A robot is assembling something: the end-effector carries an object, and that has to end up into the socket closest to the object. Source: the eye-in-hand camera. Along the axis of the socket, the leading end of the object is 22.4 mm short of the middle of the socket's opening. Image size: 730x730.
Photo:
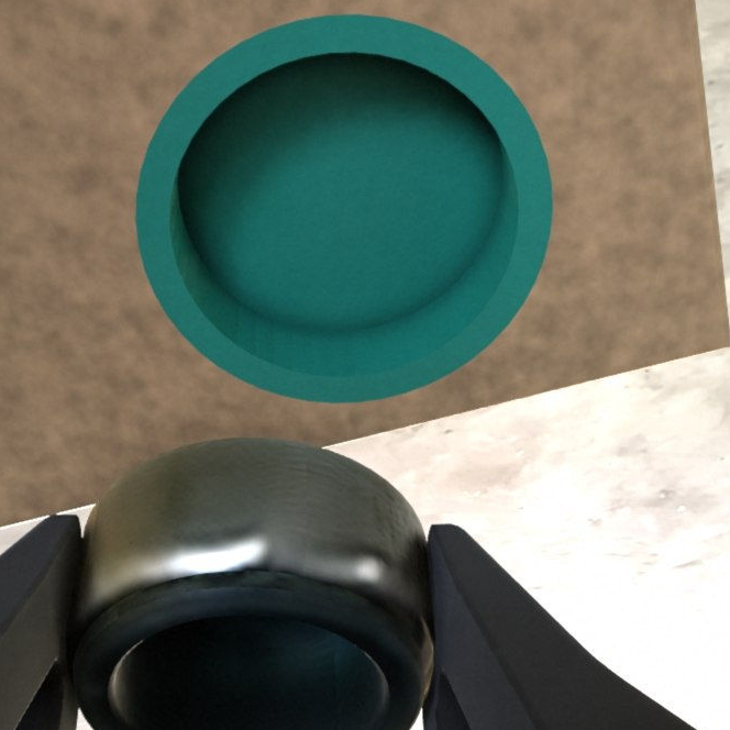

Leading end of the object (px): [255, 554]
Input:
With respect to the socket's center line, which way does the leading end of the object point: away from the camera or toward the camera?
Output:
Toward
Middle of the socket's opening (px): [343, 227]
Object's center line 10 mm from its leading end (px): [252, 633]
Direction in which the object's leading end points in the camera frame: [0.01, -0.69, 0.73]
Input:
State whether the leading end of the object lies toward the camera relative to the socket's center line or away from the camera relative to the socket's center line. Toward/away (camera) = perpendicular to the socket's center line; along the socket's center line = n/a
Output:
Away
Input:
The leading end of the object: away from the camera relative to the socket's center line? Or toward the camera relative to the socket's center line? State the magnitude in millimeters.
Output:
26.2 mm away
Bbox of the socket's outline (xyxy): [170, 52, 518, 376]
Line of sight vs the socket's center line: 24.2 deg
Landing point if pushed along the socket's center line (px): [259, 433]
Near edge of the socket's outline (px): [345, 51]
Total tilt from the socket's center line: 9.4 deg
